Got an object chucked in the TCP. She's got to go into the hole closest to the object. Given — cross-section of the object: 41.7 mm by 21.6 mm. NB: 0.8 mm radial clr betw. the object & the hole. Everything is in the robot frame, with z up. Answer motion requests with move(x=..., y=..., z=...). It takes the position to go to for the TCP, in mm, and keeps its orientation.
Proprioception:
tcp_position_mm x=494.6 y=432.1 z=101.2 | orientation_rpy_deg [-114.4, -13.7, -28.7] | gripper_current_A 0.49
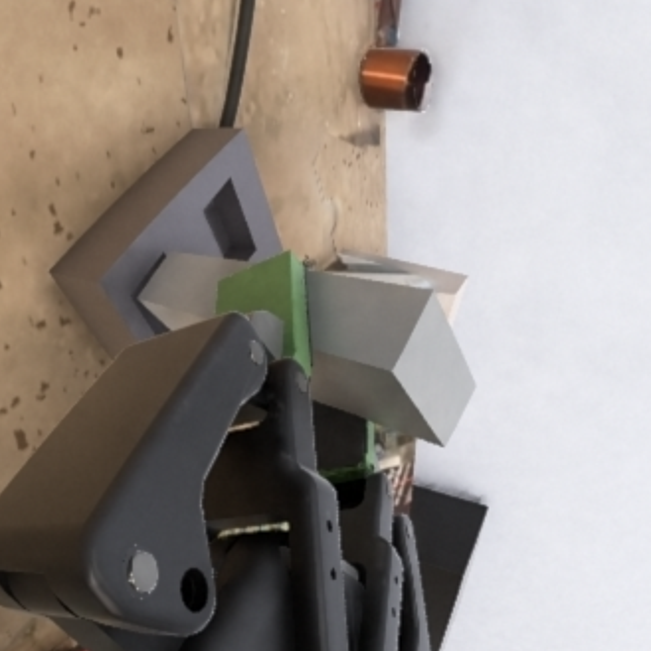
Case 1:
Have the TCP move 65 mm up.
move(x=494.6, y=432.1, z=166.2)

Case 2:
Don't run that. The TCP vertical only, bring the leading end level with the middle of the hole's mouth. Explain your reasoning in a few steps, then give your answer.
Now at x=494.6 y=432.1 z=101.2
Move by x=0.0 y=0.0 z=-11.1
x: 494.6 + 0.0 = 494.6
y: 432.1 + 0.0 = 432.1
z: 101.2 - 11.1 = 90.1
=> move(x=494.6, y=432.1, z=90.1)
